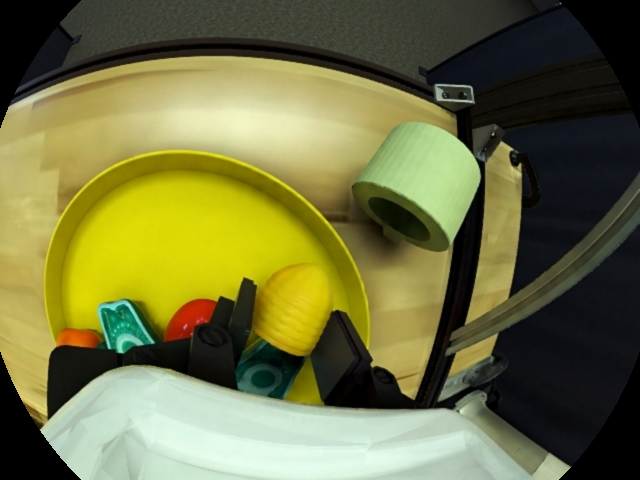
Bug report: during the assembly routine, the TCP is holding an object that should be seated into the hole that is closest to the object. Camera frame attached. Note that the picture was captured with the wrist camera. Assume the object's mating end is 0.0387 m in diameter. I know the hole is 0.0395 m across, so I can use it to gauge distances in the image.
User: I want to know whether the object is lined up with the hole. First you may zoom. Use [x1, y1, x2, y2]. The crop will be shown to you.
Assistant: [200, 90, 520, 410]
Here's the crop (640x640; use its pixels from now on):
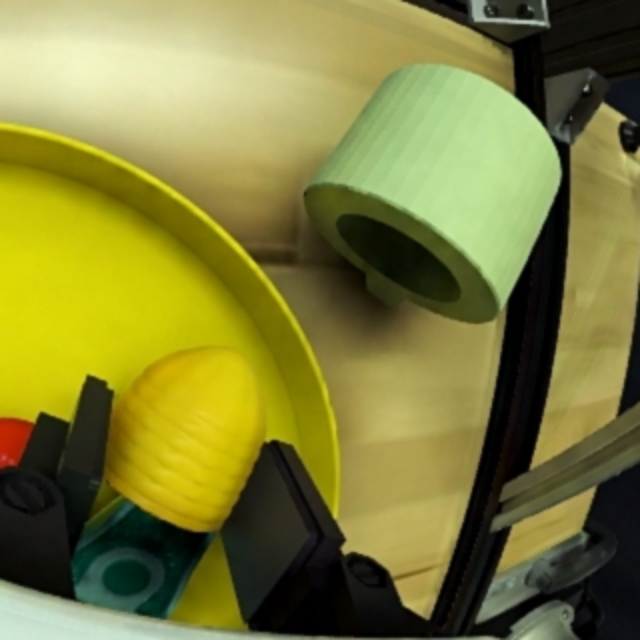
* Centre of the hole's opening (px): [397, 260]
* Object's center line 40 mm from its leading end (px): [157, 480]
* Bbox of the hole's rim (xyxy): [335, 214, 461, 302]
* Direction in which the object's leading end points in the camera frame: [0.53, -0.84, 0.12]
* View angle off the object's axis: 89°
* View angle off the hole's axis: 72°
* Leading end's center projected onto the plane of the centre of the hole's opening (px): [332, 215]
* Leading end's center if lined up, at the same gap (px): [306, 398]
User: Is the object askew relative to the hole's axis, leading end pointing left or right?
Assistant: Left
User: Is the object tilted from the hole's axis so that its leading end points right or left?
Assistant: Left
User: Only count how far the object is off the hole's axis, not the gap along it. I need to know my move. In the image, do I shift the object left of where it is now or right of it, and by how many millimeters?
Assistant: Right of it, 21 mm
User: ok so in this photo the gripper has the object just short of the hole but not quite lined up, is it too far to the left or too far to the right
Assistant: too far to the left
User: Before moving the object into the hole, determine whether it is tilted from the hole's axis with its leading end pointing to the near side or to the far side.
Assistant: Far side
